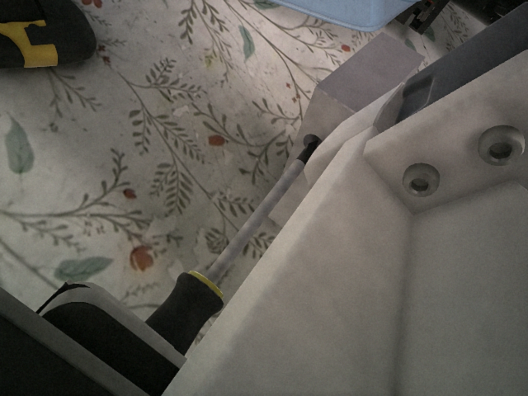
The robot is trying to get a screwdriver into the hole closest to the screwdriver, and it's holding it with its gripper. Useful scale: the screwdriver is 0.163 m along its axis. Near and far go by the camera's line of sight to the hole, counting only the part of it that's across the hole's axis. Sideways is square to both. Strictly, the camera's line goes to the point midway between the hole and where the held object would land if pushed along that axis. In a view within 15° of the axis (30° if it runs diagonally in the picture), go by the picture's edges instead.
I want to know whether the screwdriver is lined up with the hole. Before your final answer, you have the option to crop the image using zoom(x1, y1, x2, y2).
zoom(270, 100, 370, 200)
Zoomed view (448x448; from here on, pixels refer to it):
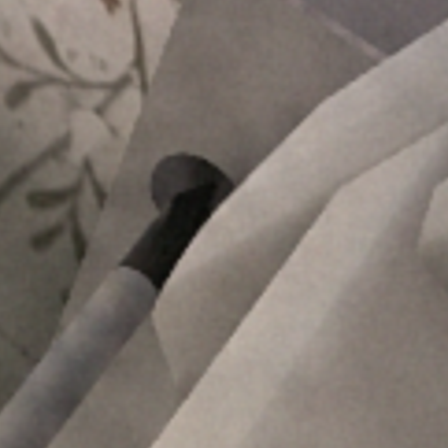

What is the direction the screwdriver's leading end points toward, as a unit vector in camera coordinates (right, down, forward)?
[0.56, -0.71, 0.42]

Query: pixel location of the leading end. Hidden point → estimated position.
(212, 185)

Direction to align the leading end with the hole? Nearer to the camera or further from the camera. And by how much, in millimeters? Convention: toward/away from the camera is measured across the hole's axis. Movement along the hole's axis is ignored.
Further, 4.1 mm

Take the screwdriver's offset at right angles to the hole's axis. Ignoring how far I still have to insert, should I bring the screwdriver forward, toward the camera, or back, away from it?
I should bring it back.

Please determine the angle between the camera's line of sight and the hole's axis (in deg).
47°

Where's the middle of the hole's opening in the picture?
(195, 200)

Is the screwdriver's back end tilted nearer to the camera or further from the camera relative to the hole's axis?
Further

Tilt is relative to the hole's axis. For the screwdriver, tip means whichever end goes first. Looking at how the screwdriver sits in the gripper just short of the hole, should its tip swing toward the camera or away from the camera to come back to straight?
Its tip should swing 8° away from the camera.

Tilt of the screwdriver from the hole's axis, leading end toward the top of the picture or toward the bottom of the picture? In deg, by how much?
Up, 7°

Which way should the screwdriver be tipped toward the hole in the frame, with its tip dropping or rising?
dropping

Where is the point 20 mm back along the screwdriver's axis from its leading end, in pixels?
(103, 326)

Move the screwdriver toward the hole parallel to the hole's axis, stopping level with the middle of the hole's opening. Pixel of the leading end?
(217, 180)

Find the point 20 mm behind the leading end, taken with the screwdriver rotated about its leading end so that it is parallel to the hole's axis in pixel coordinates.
(97, 297)
